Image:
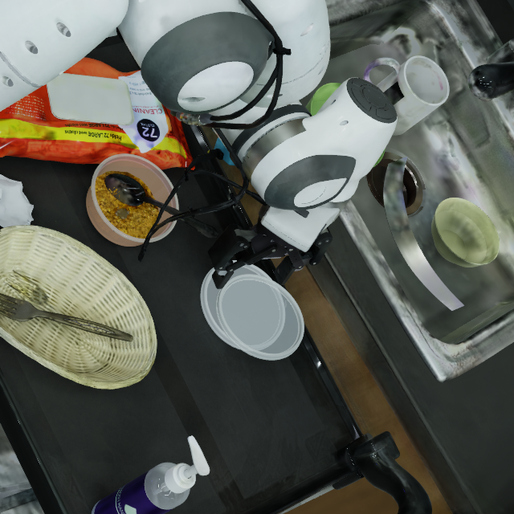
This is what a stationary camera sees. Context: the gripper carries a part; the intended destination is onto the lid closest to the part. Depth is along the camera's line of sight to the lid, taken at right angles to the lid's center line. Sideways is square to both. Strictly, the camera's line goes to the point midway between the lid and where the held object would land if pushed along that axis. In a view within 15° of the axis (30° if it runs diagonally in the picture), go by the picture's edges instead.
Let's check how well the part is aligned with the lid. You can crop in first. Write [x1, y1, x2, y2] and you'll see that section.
[140, 200, 370, 430]
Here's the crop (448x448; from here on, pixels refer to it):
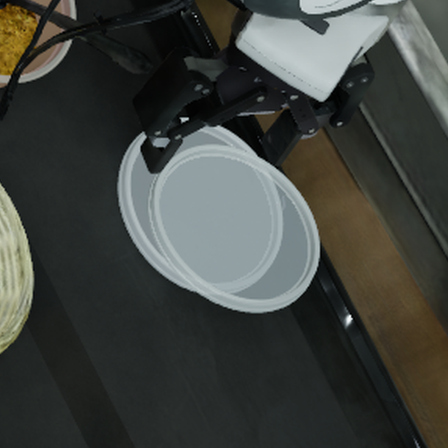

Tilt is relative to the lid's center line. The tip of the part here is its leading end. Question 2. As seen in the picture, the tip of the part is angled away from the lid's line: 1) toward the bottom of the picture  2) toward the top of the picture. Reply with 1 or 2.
1

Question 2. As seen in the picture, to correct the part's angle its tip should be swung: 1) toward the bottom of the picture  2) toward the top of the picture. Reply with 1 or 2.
2

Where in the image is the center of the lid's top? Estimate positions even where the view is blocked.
[205, 202]

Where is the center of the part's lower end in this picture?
[232, 229]

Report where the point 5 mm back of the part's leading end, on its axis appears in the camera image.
[236, 225]

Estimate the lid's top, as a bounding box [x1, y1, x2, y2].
[125, 117, 283, 288]

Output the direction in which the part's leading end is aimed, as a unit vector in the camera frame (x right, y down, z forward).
[-0.45, 0.54, 0.71]

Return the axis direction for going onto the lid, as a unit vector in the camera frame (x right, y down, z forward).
[-0.52, 0.39, 0.76]

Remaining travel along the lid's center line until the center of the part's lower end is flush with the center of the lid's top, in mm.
11.4 mm

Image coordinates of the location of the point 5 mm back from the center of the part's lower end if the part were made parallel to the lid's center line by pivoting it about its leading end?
[236, 226]

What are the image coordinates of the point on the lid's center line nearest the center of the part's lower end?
[215, 195]

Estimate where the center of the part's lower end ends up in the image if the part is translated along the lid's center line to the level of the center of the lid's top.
[223, 236]

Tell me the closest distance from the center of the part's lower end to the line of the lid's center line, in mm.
24.5 mm
